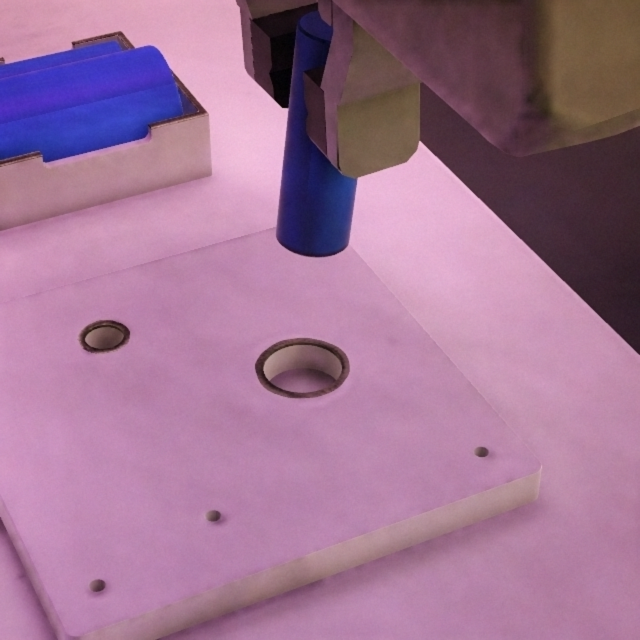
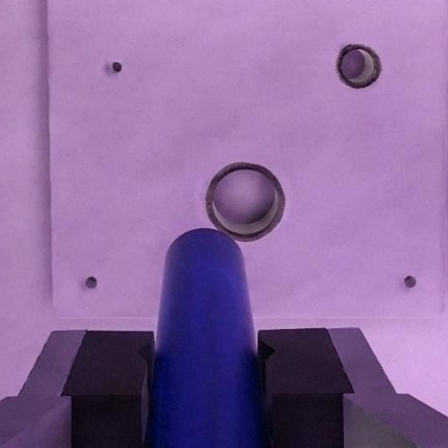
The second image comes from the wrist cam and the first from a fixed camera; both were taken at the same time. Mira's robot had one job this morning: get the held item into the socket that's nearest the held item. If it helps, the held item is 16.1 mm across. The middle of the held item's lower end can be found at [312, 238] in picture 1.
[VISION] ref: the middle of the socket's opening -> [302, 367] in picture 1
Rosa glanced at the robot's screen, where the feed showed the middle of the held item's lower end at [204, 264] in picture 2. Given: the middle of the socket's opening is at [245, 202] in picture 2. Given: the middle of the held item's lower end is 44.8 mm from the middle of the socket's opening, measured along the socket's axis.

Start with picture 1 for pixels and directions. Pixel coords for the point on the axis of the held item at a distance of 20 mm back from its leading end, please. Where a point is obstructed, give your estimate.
[322, 156]
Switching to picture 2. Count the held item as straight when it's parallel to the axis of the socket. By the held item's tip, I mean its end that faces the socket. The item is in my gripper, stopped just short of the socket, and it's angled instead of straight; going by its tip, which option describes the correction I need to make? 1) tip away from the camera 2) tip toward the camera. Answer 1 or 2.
1
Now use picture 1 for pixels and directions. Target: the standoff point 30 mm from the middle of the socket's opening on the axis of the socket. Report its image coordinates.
[301, 264]
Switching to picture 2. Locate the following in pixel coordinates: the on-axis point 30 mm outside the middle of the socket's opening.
[254, 246]
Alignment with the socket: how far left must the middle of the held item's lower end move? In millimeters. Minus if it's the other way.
-10.9
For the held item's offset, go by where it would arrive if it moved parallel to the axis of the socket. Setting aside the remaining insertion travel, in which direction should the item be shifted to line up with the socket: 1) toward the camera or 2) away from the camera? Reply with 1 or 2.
2
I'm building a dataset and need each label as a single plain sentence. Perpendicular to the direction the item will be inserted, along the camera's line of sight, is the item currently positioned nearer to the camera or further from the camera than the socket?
It is positioned nearer to the camera.
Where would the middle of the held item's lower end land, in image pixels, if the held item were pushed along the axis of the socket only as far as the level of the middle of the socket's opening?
[205, 193]
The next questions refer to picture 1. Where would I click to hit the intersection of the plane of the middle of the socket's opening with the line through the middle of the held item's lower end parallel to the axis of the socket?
[313, 397]
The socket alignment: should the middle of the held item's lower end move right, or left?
Left
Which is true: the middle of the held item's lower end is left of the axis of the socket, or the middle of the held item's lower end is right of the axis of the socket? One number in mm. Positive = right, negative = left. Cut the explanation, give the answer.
2.5
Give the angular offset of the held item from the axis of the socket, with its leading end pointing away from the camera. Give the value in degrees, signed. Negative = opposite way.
-4
